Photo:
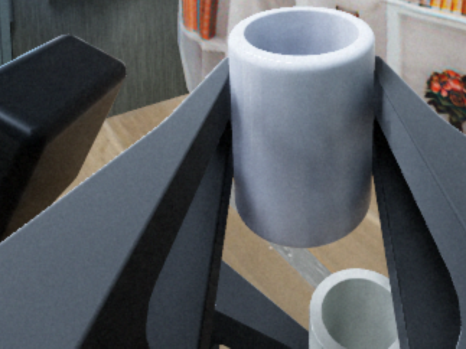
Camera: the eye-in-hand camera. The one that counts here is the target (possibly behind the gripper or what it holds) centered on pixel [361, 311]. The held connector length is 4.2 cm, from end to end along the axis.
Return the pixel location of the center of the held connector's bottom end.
[303, 191]
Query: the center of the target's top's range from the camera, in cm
14.4 cm
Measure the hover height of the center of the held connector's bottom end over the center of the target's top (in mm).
30 mm
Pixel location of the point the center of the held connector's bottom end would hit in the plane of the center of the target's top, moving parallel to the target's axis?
[304, 304]
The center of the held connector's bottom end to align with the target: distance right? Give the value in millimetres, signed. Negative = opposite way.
14
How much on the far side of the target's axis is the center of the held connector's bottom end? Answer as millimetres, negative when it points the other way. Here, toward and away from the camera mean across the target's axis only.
1
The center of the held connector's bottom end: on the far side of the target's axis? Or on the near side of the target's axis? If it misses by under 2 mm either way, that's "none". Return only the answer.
none
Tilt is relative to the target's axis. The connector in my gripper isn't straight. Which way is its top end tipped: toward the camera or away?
Toward the camera.
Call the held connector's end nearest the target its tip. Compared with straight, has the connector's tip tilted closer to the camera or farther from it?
Farther from the camera.
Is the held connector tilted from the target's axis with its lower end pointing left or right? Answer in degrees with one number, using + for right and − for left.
-0.4
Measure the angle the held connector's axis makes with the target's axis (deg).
5.7°
